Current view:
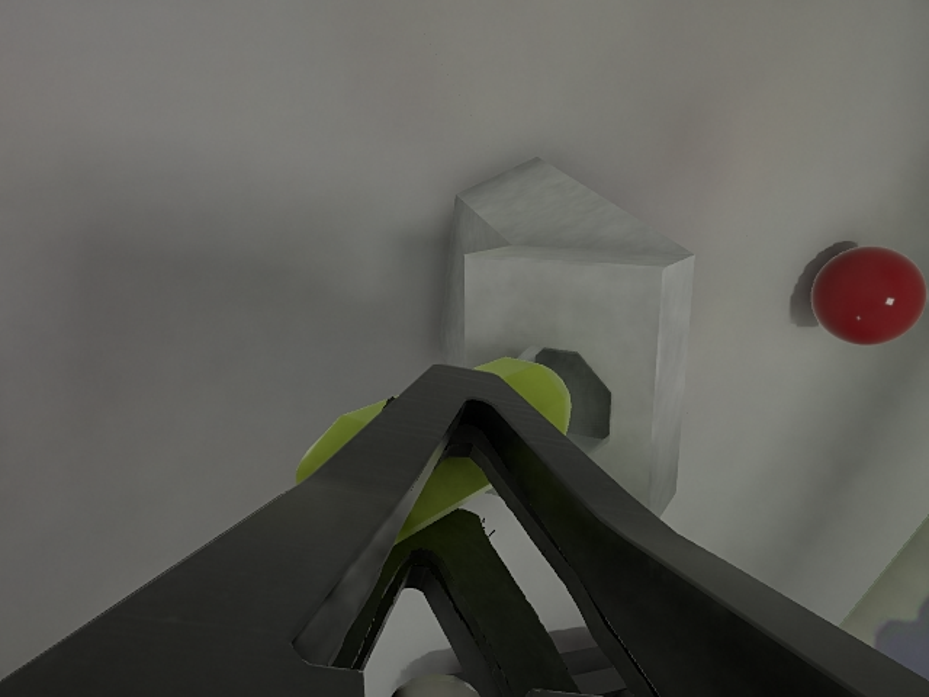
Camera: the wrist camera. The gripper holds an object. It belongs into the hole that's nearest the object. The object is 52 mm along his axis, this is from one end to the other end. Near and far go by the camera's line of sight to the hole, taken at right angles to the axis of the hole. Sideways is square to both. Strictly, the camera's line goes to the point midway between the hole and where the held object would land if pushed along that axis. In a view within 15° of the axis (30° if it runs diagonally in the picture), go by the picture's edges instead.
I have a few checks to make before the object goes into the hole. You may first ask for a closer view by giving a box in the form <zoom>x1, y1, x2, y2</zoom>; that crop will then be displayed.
<zoom>380, 280, 640, 540</zoom>
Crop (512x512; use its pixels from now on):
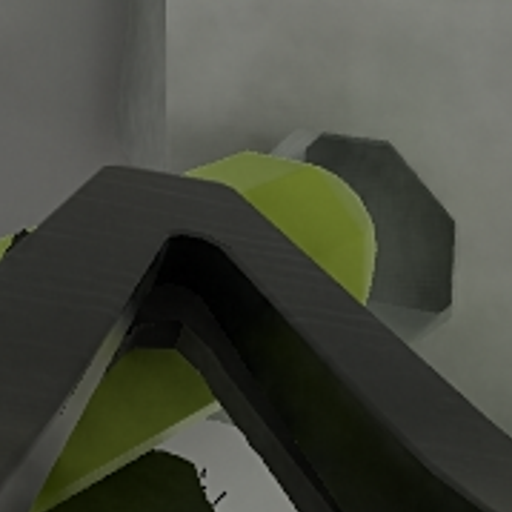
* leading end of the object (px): (319, 233)
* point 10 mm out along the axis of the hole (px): (293, 281)
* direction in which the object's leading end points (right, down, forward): [0.65, -0.21, 0.73]
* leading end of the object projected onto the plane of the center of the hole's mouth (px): (324, 230)

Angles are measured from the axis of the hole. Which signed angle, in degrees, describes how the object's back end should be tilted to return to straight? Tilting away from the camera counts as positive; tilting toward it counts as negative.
-7°

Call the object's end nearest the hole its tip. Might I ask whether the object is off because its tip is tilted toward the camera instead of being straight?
Yes

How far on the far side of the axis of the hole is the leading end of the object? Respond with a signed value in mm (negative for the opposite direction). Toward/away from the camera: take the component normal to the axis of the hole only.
0.1

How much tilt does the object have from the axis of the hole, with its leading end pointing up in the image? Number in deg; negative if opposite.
-5
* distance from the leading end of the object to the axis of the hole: 2.3 mm
